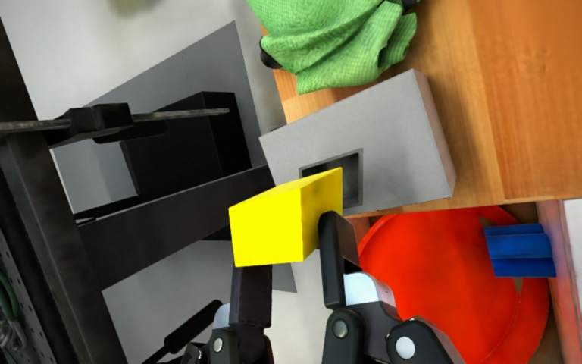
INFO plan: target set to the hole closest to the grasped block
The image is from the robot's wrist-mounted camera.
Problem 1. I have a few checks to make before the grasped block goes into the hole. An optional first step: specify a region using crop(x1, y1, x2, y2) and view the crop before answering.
crop(230, 120, 400, 290)
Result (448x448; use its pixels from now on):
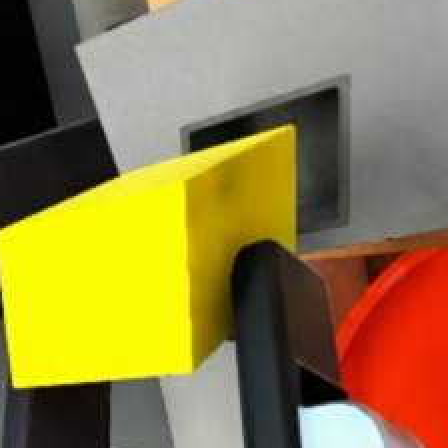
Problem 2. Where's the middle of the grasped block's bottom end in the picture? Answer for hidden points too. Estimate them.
(209, 219)
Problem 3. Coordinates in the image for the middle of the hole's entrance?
(260, 173)
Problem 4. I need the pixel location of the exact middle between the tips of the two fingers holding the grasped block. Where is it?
(161, 295)
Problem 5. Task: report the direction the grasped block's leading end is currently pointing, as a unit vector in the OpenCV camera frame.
[0.52, -0.24, 0.82]
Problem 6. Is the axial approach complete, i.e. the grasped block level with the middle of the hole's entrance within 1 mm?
No
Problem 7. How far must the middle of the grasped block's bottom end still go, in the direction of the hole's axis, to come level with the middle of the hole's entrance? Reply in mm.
32.8 mm
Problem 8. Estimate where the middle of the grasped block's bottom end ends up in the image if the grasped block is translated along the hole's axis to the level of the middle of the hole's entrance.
(274, 177)
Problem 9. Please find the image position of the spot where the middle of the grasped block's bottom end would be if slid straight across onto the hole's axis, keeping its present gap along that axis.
(193, 215)
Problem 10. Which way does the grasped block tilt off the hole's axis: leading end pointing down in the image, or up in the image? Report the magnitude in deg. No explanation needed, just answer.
0 degrees
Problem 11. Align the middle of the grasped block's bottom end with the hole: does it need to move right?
No
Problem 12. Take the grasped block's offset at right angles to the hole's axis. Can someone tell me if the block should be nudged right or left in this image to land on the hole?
It should be nudged left.
